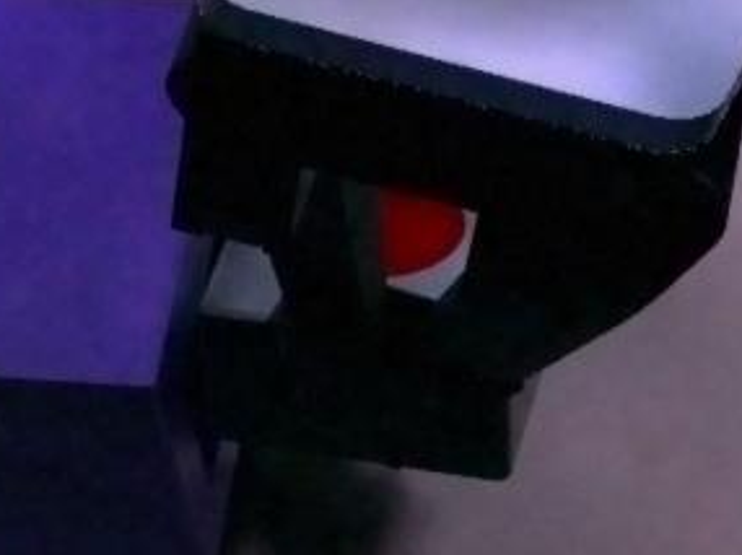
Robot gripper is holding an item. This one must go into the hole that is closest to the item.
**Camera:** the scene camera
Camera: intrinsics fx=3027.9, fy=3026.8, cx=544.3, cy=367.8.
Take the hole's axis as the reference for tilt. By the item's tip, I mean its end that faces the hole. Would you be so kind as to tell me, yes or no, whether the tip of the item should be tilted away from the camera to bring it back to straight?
No
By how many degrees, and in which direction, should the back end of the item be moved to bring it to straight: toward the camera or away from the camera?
2.4°, away from the camera
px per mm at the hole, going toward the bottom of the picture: 8.4
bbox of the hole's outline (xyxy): [183, 122, 261, 491]
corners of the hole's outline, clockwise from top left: (238, 122), (261, 232), (210, 491), (183, 388)
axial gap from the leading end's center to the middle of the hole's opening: 1.3 mm
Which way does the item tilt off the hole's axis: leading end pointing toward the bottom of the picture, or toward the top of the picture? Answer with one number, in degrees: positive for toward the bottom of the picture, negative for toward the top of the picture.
-3.1
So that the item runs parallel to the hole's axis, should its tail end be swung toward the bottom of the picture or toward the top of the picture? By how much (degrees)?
3.1 degrees up
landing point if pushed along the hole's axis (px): (231, 274)
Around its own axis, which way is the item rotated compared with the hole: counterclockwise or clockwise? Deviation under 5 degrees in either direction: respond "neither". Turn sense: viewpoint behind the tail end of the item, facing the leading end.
clockwise
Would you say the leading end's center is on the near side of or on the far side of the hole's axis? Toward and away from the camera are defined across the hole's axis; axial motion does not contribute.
far side
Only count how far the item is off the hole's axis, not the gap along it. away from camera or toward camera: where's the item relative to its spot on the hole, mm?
away from camera, 3.3 mm
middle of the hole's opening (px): (224, 306)
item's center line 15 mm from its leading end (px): (364, 289)
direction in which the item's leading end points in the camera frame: [-0.98, -0.12, 0.14]
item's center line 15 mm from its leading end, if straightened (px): (365, 282)
